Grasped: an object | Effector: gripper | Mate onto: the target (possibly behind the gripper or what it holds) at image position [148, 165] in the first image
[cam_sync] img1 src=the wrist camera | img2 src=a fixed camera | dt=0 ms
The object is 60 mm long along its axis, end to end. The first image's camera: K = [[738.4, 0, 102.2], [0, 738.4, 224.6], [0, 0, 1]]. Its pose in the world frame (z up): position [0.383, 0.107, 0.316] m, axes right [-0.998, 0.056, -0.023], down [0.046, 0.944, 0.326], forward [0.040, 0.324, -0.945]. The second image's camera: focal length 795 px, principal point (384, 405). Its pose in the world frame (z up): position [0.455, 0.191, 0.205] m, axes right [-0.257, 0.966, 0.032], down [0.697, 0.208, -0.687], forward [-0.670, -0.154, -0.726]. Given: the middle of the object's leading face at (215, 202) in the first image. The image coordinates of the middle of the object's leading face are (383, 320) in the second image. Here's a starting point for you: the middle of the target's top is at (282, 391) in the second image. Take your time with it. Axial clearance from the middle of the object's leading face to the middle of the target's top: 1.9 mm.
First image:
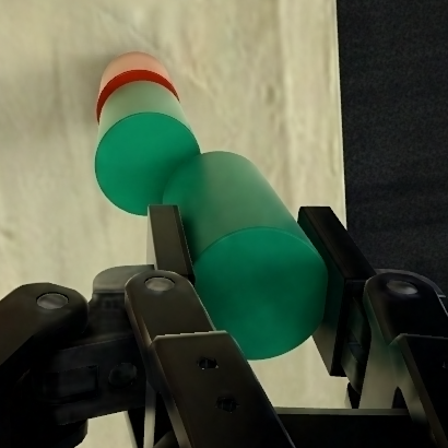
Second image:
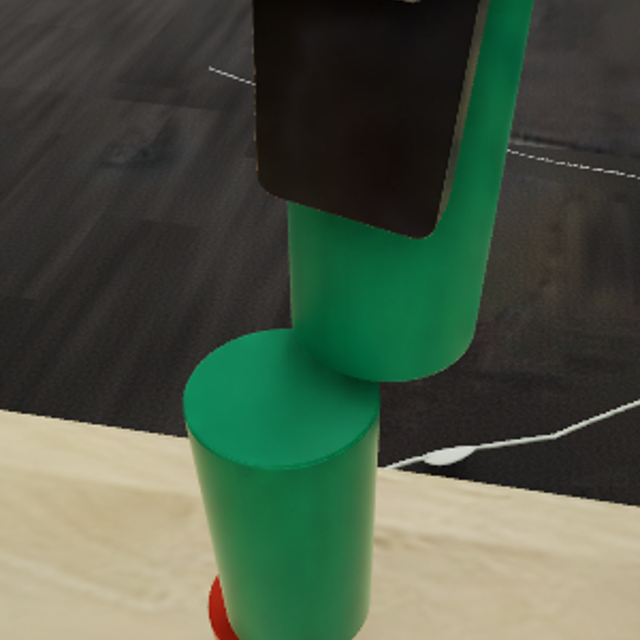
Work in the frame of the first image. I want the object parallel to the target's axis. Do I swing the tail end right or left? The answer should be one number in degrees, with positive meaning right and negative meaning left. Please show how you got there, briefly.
Leading end at (215, 202)
50 mm back along its center line: (248, 277)
If it were straight, that would be at (244, 273)
The difference has a component of 2.6 px right
At about 4.81 px/mm, that's 2.6 / 4.81 = 0.5 mm
Its tail end leans asin(0.5 / 50) = 1° that way, so its leading end points left
=> -1
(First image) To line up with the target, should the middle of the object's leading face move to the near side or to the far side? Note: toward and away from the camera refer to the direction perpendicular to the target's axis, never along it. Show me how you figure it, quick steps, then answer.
The first image: leading end at (215, 202), target at (148, 165)
The second image: leading end at (383, 320), target at (282, 391)
Let g be the gap along the axis, d the offset away from the first image's camera, and s the offset to the right in the first image
s ≈ 14.9 mm
In the first image it looks 12.6 mm out along the axis: 0.25 g + 0.96 d - 0.14 s = 12.6
In the second image it looks 10.1 mm out along the axis: 0.7 g - 0.12 d + 0.7 s = 10.1
Solving: g = 2.1 mm, d = 14.8 mm
=> near side
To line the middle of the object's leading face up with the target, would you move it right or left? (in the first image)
left
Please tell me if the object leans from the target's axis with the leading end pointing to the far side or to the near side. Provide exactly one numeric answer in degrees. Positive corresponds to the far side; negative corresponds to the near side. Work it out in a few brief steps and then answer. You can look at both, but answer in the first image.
If it were straight, the object would be seen about 19° from end-on
It's seen about 20° from end-on
Its tail end leans 20 - 19 = 1° to the far side, so its leading end points to the near side
=> -1
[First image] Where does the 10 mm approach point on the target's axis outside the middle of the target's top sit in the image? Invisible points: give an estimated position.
(149, 175)
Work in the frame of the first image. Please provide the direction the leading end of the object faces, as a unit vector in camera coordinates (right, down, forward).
[0.01, -0.34, 0.94]
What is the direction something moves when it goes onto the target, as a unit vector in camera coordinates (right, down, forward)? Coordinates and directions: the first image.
[0.02, -0.33, 0.95]
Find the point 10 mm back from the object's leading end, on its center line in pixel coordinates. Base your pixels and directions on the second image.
(387, 269)
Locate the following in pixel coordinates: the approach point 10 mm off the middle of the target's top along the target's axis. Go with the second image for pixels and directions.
(277, 341)
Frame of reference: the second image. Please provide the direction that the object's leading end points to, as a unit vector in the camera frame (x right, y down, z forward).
[-0.06, 0.69, 0.72]
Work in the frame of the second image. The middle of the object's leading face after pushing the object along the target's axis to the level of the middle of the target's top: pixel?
(383, 329)
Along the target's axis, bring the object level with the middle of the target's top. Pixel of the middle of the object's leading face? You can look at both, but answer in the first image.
(214, 200)
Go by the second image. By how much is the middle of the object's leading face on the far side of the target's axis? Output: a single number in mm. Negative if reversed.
13.9
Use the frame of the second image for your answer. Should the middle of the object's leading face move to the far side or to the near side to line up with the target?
near side
